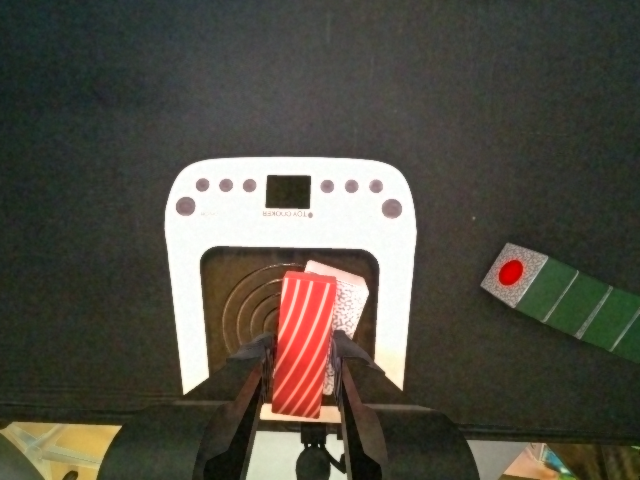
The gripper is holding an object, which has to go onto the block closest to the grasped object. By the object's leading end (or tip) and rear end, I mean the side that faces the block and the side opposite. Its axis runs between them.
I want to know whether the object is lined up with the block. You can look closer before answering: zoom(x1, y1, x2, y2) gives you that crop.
zoom(190, 180, 430, 420)
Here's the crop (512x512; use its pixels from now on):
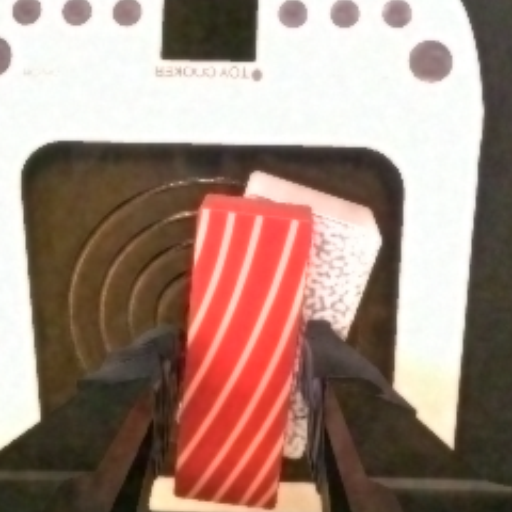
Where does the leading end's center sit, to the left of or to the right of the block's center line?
left
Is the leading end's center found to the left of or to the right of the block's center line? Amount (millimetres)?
8 mm left
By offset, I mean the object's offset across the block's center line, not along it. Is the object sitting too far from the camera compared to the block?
No
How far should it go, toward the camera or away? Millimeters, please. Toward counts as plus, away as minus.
-3 mm
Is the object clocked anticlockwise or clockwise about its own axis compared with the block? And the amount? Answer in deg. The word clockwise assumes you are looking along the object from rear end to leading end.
10.7 degrees anticlockwise
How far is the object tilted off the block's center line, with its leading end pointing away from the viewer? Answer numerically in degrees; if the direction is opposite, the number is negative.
-0.2
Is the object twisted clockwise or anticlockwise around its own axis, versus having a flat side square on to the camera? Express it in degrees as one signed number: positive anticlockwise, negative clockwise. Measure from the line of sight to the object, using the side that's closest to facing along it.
3.3
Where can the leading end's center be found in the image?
(243, 342)
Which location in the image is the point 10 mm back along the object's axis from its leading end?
(239, 367)
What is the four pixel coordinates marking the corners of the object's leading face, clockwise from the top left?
(205, 192), (313, 205), (277, 476), (181, 464)
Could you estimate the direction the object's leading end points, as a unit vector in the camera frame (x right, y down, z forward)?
[0.04, -0.20, 0.98]
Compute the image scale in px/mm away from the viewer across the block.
3.4
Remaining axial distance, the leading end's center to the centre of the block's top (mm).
11 mm
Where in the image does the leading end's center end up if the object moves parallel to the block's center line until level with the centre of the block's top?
(247, 319)
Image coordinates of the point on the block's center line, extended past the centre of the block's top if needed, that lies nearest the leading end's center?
(272, 358)
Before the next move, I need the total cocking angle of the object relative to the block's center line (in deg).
0.3
